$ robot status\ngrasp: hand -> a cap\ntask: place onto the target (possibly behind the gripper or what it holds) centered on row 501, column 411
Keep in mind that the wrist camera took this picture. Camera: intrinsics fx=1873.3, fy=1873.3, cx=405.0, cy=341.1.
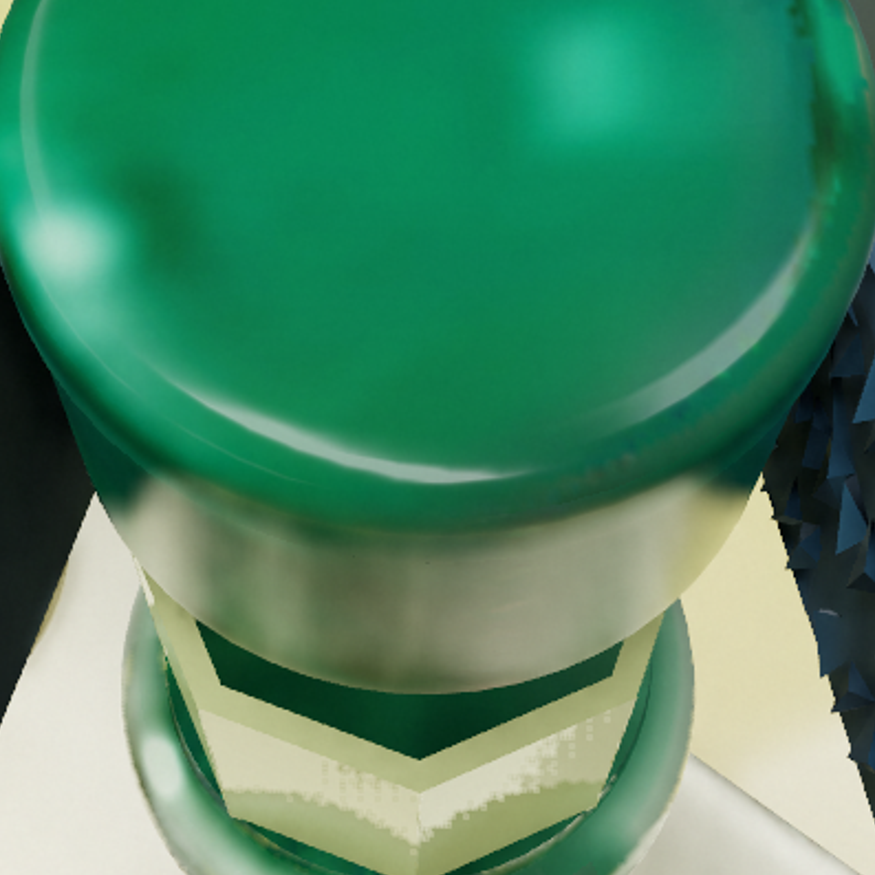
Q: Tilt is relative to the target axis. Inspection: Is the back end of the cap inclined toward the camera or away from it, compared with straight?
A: The back end is inclined 1.6° toward the camera.
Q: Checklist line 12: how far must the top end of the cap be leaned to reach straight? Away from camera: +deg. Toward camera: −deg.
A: 1.6°
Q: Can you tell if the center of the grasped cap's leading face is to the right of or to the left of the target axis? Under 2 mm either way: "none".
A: none
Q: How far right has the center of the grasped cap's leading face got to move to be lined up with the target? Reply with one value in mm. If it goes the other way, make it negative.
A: -0.5
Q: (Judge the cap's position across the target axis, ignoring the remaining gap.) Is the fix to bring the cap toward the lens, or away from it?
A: Toward the lens, 6.1 mm.
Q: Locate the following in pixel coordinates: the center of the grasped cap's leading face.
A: (423, 355)
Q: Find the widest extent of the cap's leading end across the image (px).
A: 700 px
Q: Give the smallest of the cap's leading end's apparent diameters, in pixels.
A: 625 px
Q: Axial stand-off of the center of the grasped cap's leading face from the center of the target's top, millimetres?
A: 3.9 mm
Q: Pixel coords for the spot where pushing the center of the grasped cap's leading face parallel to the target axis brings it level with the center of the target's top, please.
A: (422, 391)
